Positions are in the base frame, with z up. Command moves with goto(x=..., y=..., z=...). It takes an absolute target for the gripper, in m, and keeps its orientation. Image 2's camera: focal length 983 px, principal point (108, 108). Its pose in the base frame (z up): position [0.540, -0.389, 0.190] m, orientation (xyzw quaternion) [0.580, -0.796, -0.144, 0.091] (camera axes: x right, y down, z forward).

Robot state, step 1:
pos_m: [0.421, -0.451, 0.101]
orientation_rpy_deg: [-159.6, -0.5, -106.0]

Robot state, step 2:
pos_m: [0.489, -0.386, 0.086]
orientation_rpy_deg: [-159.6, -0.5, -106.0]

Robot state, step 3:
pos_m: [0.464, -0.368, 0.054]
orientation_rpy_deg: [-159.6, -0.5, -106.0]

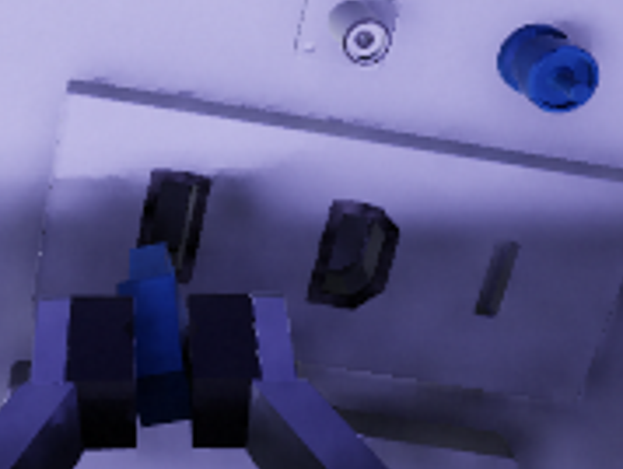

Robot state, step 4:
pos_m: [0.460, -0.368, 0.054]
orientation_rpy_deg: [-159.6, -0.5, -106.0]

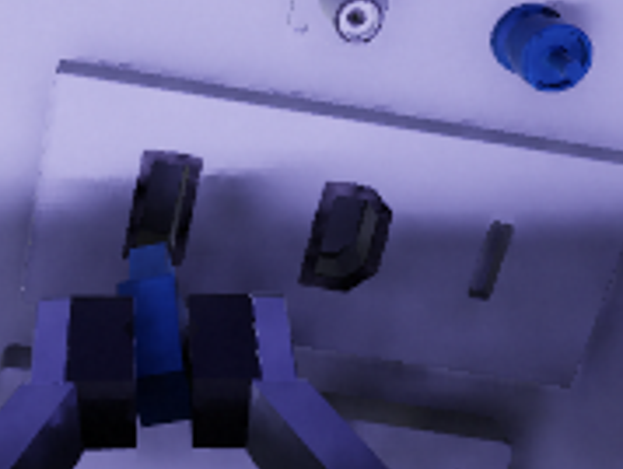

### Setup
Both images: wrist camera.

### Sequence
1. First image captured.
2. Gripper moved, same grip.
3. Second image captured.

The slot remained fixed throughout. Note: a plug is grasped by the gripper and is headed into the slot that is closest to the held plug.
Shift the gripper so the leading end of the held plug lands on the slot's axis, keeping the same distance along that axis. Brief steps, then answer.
Now at [0.460, -0.368, 0.054]
Move by [0.004, -0.002, 0.000]
x: 0.460 + 0.004 = 0.464
y: -0.368 - 0.002 = -0.370
z: 0.054 + 0.000 = 0.054
=> goto(x=0.464, y=-0.370, z=0.054)
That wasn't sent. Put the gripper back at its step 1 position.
goto(x=0.421, y=-0.451, z=0.101)
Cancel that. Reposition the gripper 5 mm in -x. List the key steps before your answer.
Now at [0.460, -0.368, 0.054]
Move by [-0.005, 0.000, 0.000]
x: 0.460 - 0.005 = 0.455
y: -0.368 + 0.000 = -0.368
z: 0.054 + 0.000 = 0.054
=> goto(x=0.455, y=-0.368, z=0.054)
